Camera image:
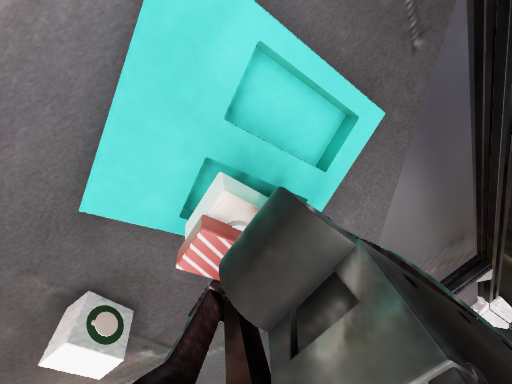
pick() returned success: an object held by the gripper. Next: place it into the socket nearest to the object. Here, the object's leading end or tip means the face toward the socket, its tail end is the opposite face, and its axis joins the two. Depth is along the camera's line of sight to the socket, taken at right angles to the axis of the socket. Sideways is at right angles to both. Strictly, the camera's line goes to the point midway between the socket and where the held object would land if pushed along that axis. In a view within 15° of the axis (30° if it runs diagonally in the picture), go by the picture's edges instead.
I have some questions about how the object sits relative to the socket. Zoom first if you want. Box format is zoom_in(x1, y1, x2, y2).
zoom_in(140, 100, 350, 310)
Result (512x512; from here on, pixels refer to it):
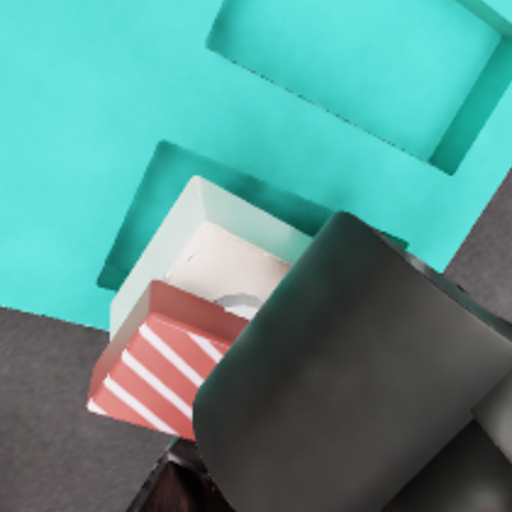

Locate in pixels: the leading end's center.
(285, 301)

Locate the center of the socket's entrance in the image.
(266, 262)

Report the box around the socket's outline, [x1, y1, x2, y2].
[93, 137, 411, 352]

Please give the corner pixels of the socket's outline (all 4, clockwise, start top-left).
(160, 137), (411, 243), (343, 352), (93, 285)

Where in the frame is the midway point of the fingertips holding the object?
(284, 319)

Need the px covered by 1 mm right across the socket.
4.0

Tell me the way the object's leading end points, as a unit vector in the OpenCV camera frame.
[-0.19, -0.48, 0.86]

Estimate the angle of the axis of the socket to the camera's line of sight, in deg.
34

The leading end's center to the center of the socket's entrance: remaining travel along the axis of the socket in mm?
12 mm

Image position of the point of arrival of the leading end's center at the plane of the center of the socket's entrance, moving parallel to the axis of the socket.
(271, 276)

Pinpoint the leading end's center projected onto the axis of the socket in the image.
(280, 287)

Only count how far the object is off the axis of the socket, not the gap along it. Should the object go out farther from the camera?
No

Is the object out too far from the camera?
Yes

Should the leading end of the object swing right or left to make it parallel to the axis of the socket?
Left

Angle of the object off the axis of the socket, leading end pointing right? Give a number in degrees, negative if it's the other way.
7
